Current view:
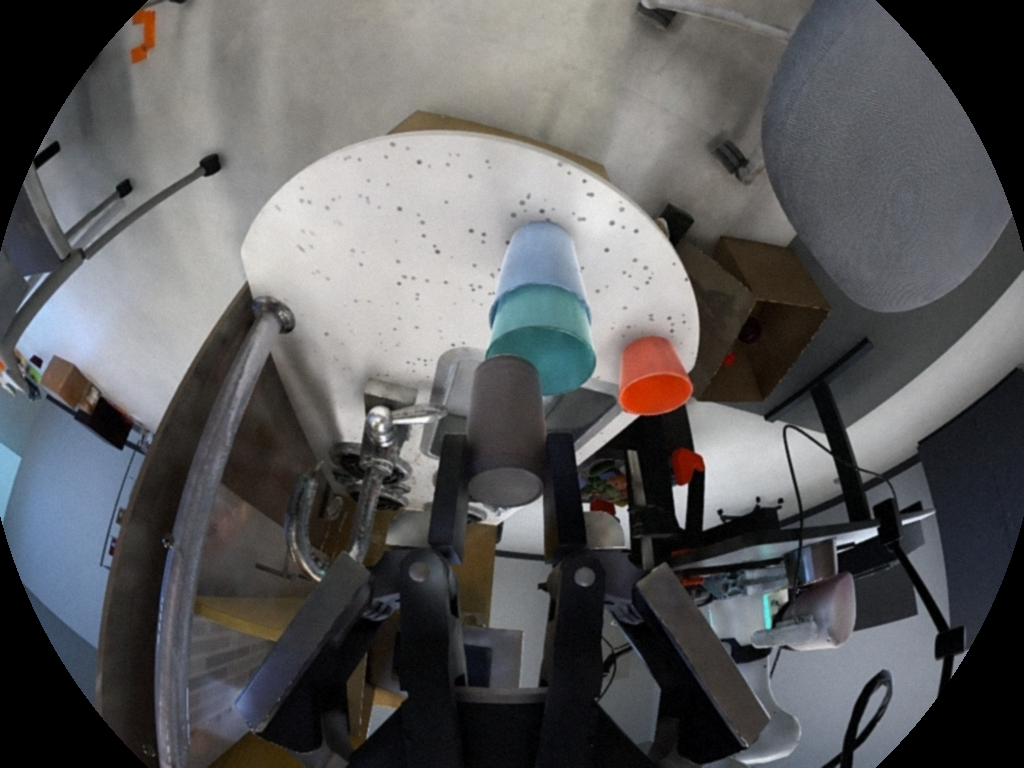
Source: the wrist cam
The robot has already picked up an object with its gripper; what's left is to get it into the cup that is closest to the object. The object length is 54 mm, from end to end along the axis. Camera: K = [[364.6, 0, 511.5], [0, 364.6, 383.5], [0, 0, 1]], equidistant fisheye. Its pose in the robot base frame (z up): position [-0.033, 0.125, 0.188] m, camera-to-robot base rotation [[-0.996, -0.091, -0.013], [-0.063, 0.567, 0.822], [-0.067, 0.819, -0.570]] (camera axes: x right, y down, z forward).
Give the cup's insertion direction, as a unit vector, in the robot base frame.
[0.00, 0.00, -1.00]
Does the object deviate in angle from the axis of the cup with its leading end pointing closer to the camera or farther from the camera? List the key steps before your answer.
If it were straight, the object would be seen about 54° from end-on
It's seen about 40° from end-on
Its back end leans 54 - 40 = 14° closer to the camera, so its leading end points farther from the camera
Answer: Farther
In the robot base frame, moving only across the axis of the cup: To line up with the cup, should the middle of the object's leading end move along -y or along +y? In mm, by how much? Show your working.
Move right ≈ 14.0 mm, along [-1.00, -0.05, 0.00]
Move farther from the camera ≈ 3.0 mm, along [-0.05, 1.00, 0.00]
y: 14.0 × -0.05 + 3.0 × 1.0 = 2.3 mm
Answer: 2.3 mm +y
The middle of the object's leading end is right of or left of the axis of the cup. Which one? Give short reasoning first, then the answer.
Leading end at (506, 376), cup at (540, 364)
Gap along the axis ≈ 9.5 mm
Pushed straight in, it lands at (508, 358)
Its miss has a component of 32.7 px left
Scale that way ≈ 2.34 px/mm
Offset = 32.7 / 2.34 = 14.0 mm
Answer: Left
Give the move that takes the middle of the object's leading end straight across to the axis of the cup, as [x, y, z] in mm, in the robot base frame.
[-14.1, 2.2, 0.0]
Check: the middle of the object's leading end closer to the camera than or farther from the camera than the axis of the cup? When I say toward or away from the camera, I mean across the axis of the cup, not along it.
Closer
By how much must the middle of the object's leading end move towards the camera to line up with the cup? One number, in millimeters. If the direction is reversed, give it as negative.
-3.0
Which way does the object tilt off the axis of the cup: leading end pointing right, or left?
Left
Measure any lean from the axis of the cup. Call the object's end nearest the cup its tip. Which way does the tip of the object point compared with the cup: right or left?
Left
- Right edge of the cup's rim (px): (592, 368)
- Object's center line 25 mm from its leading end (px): (506, 421)
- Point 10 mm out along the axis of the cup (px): (539, 383)
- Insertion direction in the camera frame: [0.07, -0.82, 0.57]
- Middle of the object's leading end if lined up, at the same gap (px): (539, 382)
